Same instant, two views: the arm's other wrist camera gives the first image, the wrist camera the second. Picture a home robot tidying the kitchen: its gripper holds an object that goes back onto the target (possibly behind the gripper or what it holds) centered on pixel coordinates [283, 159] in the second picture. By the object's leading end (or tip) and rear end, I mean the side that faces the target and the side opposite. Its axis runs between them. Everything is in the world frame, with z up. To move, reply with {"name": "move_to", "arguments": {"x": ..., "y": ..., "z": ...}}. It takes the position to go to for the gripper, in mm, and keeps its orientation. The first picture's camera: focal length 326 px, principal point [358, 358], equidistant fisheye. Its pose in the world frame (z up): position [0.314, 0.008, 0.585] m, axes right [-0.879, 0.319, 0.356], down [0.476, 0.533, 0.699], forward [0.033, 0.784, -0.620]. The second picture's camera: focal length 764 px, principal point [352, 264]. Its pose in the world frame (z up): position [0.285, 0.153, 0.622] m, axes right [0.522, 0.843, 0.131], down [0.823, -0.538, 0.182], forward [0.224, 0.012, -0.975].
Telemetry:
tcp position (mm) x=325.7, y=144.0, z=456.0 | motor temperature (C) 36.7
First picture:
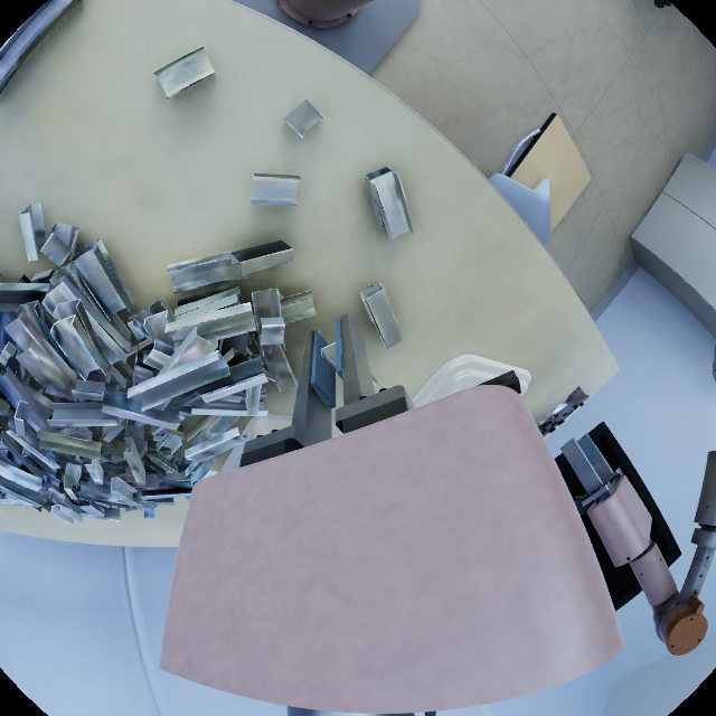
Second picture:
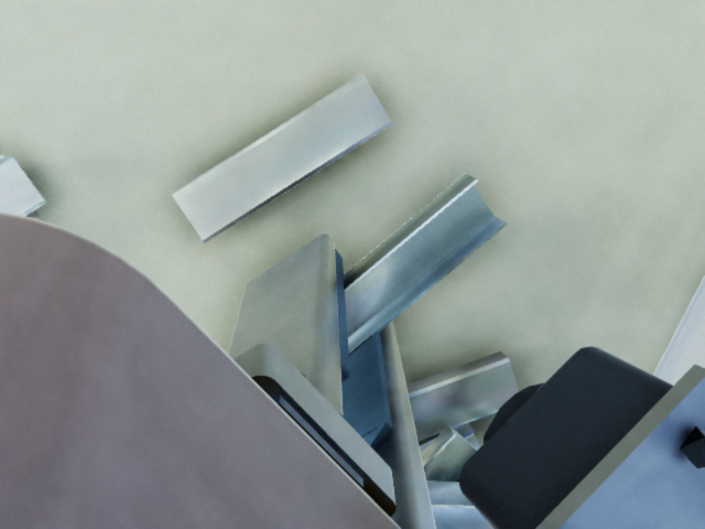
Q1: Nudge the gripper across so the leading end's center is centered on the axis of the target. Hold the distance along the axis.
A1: {"name": "move_to", "arguments": {"x": 295.1, "y": 138.3, "z": 456.0}}
